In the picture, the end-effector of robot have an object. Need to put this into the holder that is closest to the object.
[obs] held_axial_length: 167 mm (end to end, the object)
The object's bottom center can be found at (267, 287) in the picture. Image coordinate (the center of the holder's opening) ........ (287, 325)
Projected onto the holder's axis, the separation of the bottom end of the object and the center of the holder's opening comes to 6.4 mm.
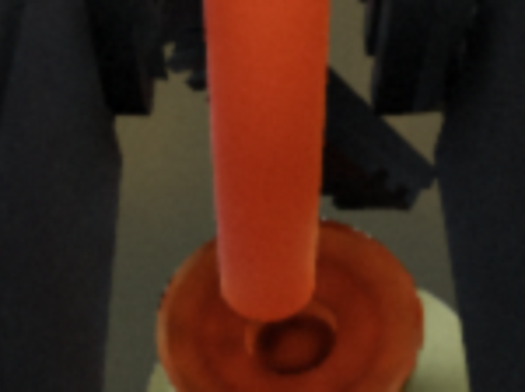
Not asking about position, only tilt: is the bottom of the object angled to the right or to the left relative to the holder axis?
left

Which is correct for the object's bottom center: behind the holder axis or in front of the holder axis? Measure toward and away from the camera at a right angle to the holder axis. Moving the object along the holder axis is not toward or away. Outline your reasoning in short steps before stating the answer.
Bottom at (267, 287), holder at (287, 325)
Gap along the axis ≈ 6.4 mm
Pushed straight in, it lands at (272, 301)
Its miss has a component of 27.2 px away from the viewer
Scale that way ≈ 6.58 px/mm
Offset = 27.2 / 6.58 = 4.1 mm
=> behind

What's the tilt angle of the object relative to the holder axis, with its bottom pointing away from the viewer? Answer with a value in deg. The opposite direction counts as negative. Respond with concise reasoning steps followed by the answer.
Bottom at (267, 287)
30 mm back along its center line: (267, 155)
If it were straight, that would be at (236, 201)
The difference has a component of 38.8 px away from the viewer
At about 8.15 px/mm, that's 38.8 / 8.15 = 4.8 mm
Its back end leans asin(4.8 / 30) = 9° that way, so its bottom points toward the viewer
=> -9

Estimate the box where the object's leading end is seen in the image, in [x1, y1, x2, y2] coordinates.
[221, 252, 313, 324]

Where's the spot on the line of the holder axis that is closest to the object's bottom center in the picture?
(283, 312)

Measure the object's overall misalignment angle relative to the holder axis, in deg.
13
